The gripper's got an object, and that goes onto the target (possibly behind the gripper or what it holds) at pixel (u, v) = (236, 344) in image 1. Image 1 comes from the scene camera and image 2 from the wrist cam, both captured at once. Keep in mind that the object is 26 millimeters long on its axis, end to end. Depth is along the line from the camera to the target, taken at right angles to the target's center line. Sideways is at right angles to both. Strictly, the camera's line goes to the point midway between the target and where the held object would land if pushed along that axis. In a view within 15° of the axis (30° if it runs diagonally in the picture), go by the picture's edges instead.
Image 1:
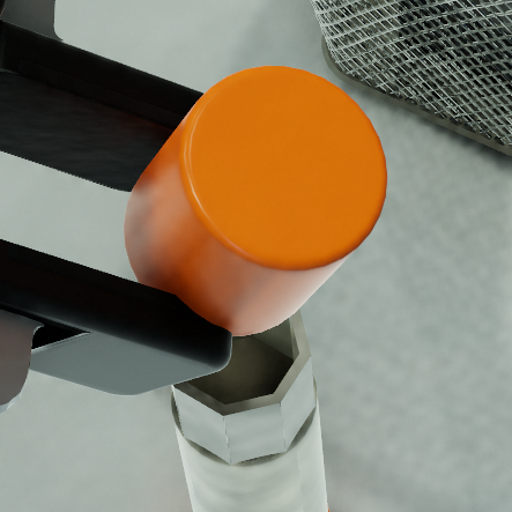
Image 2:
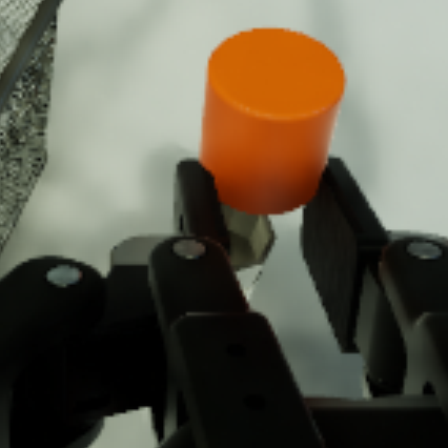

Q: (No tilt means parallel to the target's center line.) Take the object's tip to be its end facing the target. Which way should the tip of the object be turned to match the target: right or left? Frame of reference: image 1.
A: Right

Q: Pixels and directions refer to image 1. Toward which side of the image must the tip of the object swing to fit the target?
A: Right

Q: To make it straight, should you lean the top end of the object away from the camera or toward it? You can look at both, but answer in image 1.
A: away

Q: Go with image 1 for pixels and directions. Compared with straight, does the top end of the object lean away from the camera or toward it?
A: toward

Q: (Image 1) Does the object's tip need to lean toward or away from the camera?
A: It needs to lean toward the camera.
